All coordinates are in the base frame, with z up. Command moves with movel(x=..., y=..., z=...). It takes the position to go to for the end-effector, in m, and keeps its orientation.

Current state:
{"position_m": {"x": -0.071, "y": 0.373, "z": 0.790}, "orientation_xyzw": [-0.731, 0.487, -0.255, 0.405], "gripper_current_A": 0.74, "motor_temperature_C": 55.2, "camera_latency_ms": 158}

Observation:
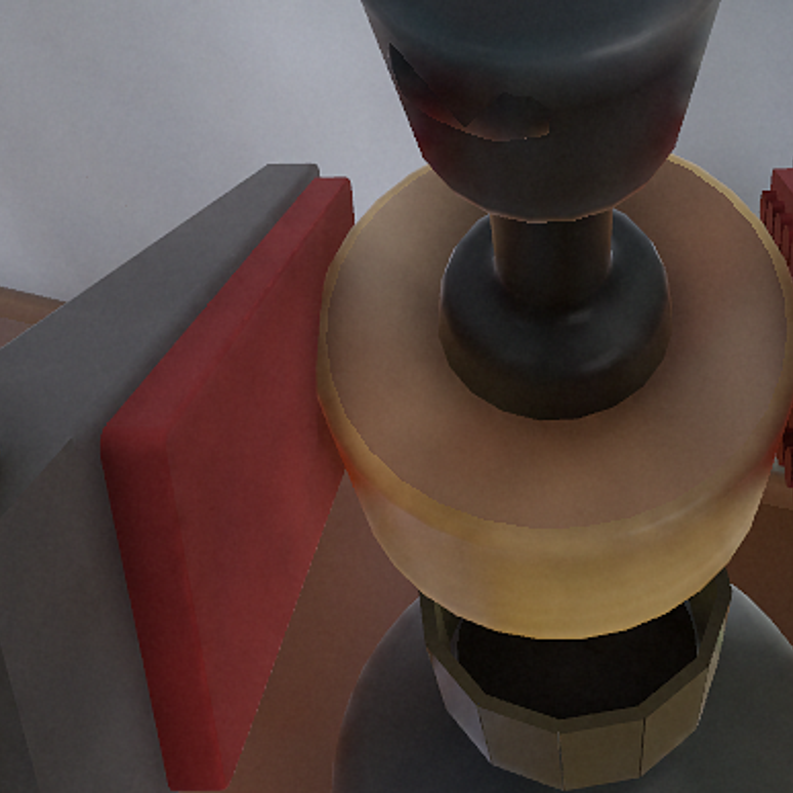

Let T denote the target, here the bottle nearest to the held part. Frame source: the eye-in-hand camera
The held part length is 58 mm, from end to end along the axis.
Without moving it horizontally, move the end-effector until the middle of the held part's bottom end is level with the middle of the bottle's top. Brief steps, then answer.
Now at {"x": -0.071, "y": 0.373, "z": 0.790}
Move by {"x": 0.000, "y": 0.000, "z": -0.016}
x: -0.071 + 0.000 = -0.071
y: 0.373 + 0.000 = 0.373
z: 0.790 - 0.016 = 0.774
Final answer: movel(x=-0.071, y=0.373, z=0.774)

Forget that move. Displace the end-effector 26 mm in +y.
movel(x=-0.071, y=0.399, z=0.790)
